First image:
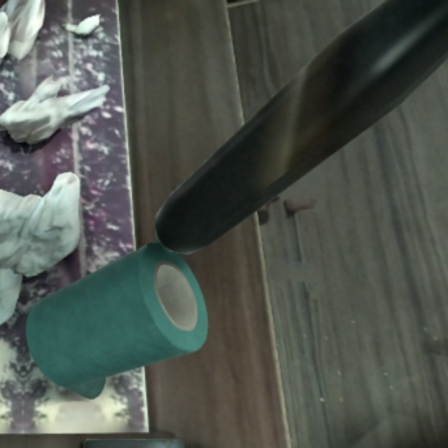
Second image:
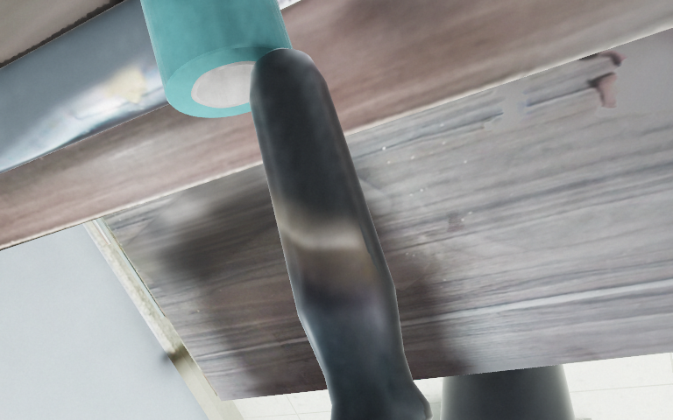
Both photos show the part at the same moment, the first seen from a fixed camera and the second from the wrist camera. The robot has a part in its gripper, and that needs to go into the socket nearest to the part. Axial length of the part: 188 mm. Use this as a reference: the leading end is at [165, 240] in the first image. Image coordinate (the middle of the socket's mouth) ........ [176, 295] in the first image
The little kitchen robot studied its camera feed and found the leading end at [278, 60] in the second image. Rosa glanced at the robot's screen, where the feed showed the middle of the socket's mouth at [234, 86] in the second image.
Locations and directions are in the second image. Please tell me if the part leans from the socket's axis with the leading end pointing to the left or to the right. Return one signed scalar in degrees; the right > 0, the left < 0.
2
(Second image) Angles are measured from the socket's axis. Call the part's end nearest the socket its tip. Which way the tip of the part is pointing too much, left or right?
It points too much to the right.
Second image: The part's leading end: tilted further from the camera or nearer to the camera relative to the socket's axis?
Further
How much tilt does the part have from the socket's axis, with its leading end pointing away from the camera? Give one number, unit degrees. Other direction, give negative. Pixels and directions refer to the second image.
15
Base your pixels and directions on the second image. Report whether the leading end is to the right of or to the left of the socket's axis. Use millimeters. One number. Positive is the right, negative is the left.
12.9
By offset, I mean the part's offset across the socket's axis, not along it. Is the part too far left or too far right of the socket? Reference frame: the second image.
right
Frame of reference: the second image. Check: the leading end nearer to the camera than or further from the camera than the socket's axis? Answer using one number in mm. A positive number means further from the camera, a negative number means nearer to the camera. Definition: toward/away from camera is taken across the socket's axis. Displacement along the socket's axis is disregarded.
-11.6
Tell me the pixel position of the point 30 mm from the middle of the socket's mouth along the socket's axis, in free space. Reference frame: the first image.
[272, 256]
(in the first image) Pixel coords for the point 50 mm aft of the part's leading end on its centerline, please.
[309, 119]
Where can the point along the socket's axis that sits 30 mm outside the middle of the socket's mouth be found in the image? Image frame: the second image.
[264, 187]
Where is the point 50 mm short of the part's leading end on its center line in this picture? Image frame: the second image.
[328, 237]
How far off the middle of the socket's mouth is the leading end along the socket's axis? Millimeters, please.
2.6 mm
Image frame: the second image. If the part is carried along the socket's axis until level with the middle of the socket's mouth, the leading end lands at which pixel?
[275, 51]
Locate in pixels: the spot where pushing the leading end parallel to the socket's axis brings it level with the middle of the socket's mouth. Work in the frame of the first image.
[158, 243]
